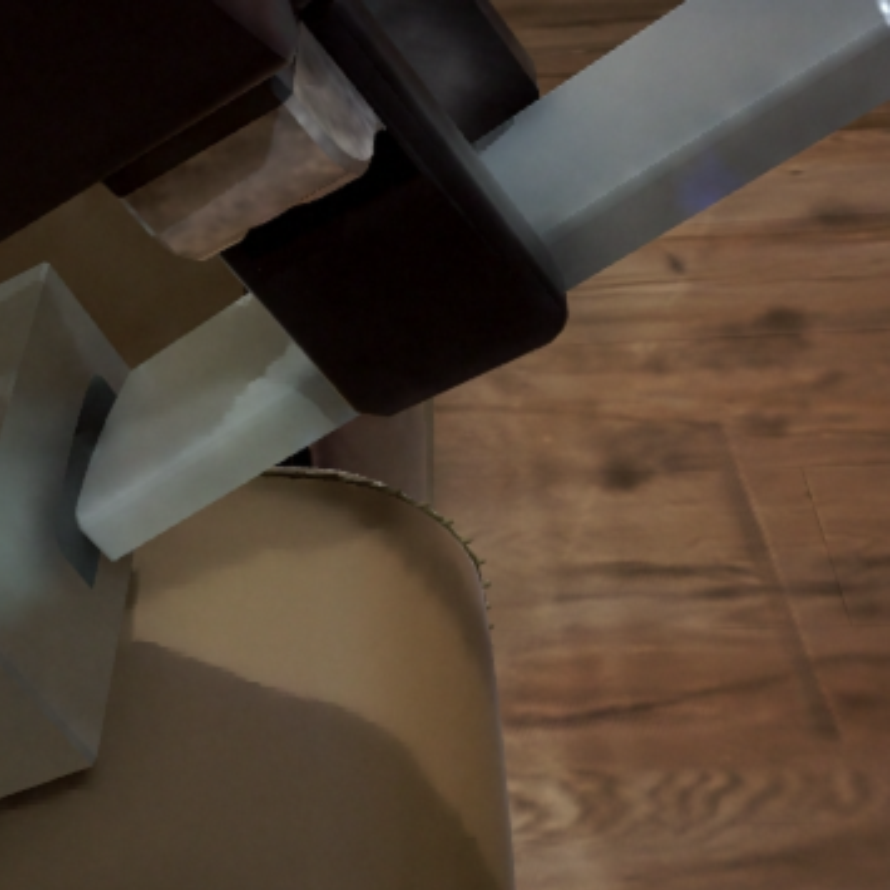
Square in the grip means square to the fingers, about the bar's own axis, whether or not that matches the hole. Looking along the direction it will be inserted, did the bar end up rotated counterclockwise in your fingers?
No
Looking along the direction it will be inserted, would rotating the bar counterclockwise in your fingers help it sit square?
Yes
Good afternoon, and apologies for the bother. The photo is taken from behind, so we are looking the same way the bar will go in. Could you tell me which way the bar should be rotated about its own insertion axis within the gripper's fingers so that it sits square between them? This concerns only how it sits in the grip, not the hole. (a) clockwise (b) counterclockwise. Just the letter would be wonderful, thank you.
b
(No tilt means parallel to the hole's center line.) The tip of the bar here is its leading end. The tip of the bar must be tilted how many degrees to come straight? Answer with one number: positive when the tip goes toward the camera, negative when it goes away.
+6°
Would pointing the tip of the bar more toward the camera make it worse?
No
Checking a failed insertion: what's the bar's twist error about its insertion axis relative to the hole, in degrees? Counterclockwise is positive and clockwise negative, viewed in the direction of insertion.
-6°
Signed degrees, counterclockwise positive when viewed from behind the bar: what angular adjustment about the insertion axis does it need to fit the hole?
+6
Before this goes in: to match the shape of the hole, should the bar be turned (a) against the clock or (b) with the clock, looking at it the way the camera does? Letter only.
a
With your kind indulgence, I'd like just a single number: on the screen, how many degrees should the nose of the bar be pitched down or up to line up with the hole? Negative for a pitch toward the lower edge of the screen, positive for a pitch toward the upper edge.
+8°
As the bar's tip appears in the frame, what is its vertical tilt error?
Tip tilted down
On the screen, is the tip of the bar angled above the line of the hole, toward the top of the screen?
No
